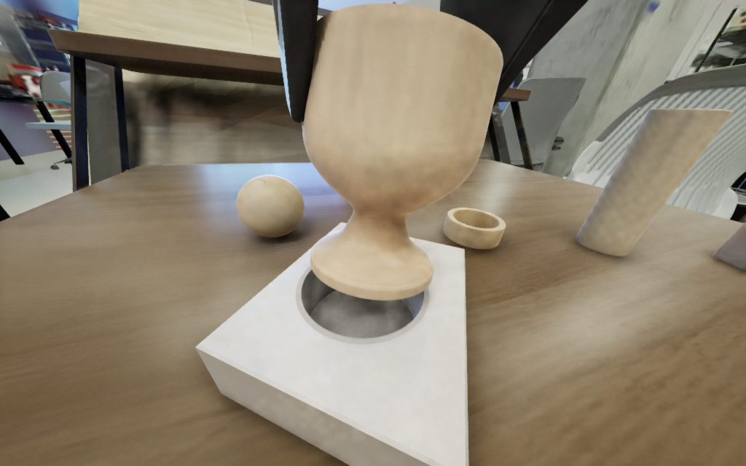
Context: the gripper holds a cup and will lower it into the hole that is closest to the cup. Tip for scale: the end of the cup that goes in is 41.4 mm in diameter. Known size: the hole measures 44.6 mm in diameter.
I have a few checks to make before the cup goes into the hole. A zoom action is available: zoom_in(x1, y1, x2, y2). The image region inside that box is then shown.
zoom_in(190, 26, 630, 466)
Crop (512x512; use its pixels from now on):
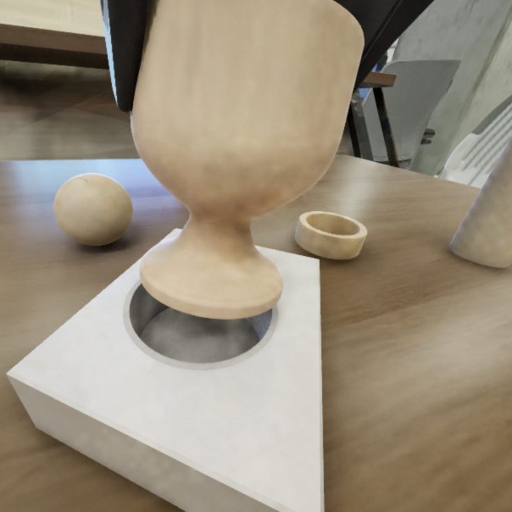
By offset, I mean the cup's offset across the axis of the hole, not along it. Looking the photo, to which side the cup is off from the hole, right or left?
Right
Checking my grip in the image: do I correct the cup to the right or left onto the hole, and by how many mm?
Left, 2.5 mm
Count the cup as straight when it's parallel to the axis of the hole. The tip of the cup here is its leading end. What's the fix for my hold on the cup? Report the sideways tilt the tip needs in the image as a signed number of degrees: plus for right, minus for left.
5°
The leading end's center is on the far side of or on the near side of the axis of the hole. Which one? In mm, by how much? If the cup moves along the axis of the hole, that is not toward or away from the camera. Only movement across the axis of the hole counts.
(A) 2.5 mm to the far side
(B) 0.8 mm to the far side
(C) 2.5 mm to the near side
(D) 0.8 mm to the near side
D
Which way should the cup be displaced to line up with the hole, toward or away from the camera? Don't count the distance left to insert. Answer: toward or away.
away
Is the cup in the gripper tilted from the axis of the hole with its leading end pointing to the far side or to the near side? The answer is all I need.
Near side
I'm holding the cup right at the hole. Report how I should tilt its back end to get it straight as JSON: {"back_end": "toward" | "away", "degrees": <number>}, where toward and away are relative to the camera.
{"back_end": "toward", "degrees": 9}
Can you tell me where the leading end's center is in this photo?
(211, 275)
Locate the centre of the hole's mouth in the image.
(202, 299)
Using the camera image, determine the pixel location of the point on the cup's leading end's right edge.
(279, 284)
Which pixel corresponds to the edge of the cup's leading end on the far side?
(211, 249)
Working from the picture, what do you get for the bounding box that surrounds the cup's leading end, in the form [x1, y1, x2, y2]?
[139, 248, 281, 320]
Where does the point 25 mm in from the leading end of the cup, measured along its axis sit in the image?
(224, 191)
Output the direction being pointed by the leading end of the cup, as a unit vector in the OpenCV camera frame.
[-0.14, 0.93, 0.33]
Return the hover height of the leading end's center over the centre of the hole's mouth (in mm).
10.2
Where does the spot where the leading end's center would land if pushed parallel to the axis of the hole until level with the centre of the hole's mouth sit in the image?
(209, 301)
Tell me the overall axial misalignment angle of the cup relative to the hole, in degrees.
11
